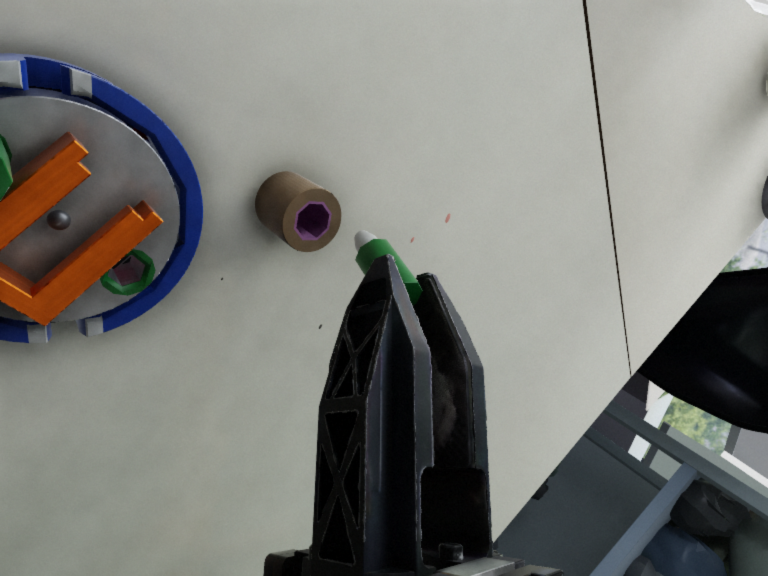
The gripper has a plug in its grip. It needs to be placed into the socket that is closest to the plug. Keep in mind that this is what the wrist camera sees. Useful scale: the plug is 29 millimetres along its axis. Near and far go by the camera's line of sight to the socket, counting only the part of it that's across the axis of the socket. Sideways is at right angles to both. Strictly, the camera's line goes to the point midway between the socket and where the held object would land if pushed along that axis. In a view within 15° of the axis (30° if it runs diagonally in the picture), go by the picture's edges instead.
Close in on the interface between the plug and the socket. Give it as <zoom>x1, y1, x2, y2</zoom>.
<zoom>270, 160, 410, 300</zoom>
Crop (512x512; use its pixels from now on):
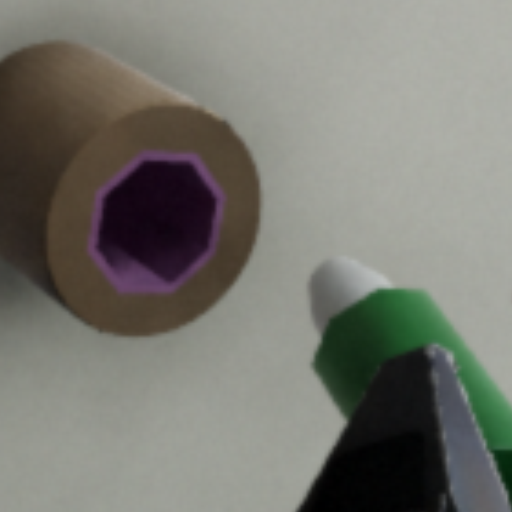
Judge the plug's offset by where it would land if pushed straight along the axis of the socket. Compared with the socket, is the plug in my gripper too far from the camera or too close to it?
It's too far from the camera.
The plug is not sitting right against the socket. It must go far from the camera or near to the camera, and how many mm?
Near to the camera, by 3.4 mm.
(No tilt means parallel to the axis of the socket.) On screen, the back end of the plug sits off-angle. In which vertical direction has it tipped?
Down
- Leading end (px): (332, 278)
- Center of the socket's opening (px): (157, 223)
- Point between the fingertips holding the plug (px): (459, 391)
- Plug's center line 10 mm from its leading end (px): (382, 349)
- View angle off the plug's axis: 44.3°
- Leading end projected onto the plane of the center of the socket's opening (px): (207, 201)
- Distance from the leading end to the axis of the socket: 0.54 cm
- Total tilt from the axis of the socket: 16.4°
